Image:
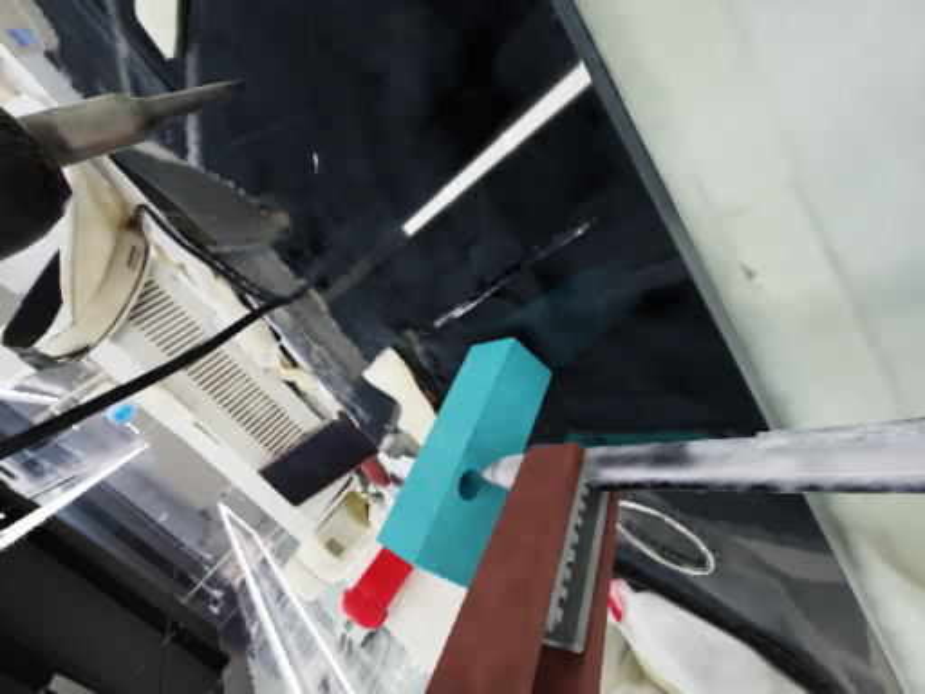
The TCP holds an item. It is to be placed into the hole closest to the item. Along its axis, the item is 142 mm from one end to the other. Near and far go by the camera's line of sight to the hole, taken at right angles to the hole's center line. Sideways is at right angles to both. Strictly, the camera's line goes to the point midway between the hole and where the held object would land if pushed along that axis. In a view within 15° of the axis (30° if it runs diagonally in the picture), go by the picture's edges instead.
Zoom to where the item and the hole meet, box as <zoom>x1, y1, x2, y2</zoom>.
<zoom>380, 350, 570, 540</zoom>
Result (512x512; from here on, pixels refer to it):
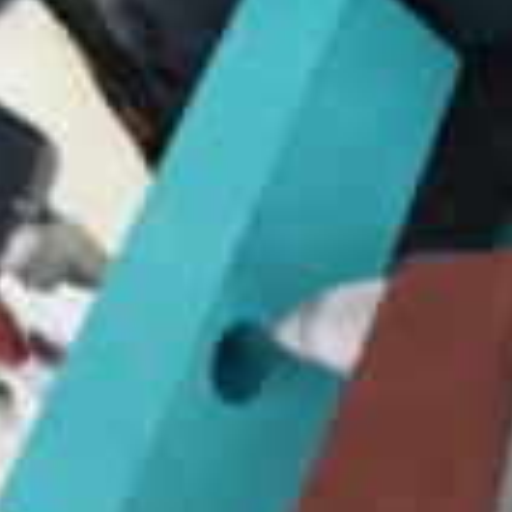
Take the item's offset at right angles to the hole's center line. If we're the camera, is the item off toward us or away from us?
away from us
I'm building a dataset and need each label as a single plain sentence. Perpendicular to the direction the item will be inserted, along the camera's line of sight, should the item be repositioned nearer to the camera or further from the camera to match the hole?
It should be repositioned nearer to the camera.
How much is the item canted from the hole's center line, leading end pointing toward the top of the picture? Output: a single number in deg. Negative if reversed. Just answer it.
-9
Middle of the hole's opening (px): [241, 362]
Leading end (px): [275, 331]
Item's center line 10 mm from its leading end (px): [322, 329]
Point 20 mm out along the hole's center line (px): [339, 388]
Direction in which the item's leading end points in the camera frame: [-0.58, 0.28, 0.77]
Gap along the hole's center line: 2.7 mm
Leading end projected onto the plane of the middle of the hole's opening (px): [263, 329]
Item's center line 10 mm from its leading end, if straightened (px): [322, 342]
